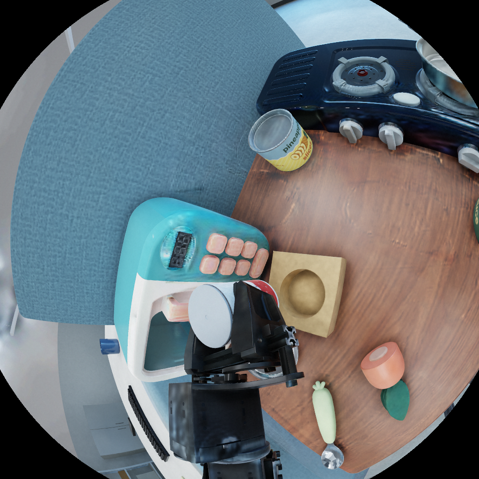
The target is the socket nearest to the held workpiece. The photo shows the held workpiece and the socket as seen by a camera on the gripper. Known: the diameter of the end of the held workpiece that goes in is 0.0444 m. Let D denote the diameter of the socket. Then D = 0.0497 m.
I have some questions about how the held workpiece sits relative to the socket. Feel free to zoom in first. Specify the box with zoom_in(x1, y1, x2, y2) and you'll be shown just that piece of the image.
zoom_in(140, 200, 360, 420)
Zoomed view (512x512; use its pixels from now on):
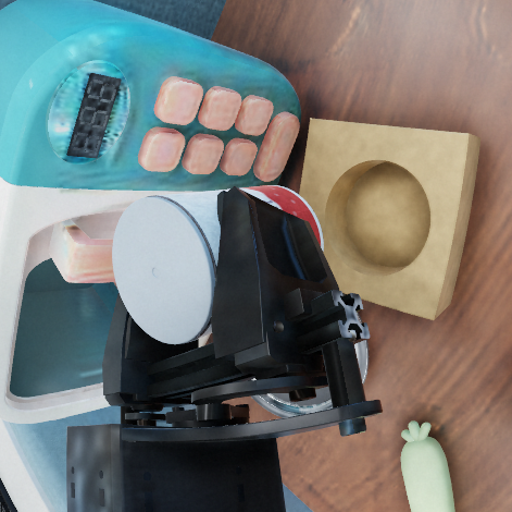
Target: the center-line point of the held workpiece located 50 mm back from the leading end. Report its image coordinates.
(180, 266)
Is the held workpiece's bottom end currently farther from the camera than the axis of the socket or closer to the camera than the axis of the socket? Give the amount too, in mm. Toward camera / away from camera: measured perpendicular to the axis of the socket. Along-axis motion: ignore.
Farther, 27.0 mm
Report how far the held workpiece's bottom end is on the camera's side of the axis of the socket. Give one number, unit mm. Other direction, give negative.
-27.0
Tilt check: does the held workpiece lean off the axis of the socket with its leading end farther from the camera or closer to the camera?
Farther
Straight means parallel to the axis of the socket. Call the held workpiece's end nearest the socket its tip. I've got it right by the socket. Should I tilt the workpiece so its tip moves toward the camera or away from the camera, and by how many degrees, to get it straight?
Tip toward the camera, 2°
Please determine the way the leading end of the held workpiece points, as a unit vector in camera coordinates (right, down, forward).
[0.65, 0.10, 0.75]
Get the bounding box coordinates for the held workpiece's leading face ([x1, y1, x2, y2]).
[231, 185, 325, 294]
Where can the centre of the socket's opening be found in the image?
(374, 218)
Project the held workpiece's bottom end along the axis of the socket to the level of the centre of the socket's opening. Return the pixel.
(322, 232)
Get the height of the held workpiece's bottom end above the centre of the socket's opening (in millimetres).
35.2 mm
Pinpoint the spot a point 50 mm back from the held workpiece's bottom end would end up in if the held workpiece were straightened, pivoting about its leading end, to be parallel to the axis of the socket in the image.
(175, 254)
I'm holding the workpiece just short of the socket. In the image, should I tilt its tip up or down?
Down
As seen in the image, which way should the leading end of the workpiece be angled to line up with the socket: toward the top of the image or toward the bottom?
bottom
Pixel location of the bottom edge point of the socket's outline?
(384, 275)
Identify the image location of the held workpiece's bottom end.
(275, 240)
